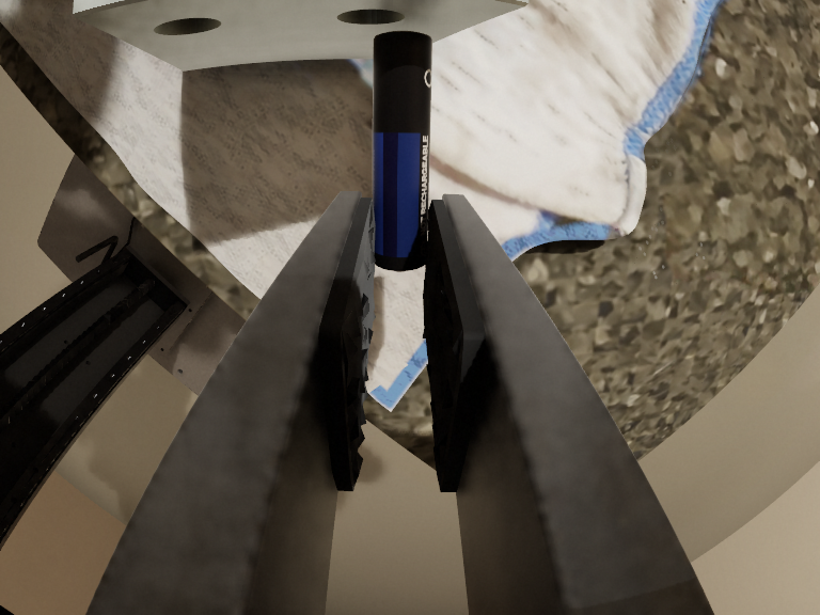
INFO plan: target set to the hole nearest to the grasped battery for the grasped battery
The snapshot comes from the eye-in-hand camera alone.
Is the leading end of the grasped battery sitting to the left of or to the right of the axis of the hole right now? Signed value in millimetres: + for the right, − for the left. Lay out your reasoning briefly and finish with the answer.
Leading end at (403, 34), hole at (370, 17)
Gap along the axis ≈ 2.7 mm
Pushed straight in, it lands at (403, 20)
Its miss has a component of 32.5 px to the right
Scale that way ≈ 5.84 px/mm
Offset = 32.5 / 5.84 = 5.6 mm
So: +5.6
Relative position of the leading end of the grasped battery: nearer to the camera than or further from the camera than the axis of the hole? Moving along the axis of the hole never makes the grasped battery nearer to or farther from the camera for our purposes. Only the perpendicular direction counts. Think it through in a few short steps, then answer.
Leading end at (403, 34), hole at (370, 17)
Gap along the axis ≈ 2.7 mm
Pushed straight in, it lands at (403, 20)
Its miss has a component of 3.4 px further from the camera
Scale that way ≈ 1.29 px/mm
Offset = 3.4 / 1.29 = 2.6 mm
So: Further
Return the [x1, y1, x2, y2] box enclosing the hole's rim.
[337, 9, 404, 24]
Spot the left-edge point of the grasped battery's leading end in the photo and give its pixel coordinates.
(373, 34)
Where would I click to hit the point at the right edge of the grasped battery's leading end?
(432, 35)
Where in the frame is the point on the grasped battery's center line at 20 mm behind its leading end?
(401, 142)
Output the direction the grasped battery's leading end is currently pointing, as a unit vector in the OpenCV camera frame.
[0.02, -0.91, -0.42]
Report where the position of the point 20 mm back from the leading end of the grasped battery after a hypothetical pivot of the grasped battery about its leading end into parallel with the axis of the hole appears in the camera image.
(401, 142)
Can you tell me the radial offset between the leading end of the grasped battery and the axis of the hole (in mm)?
6.1
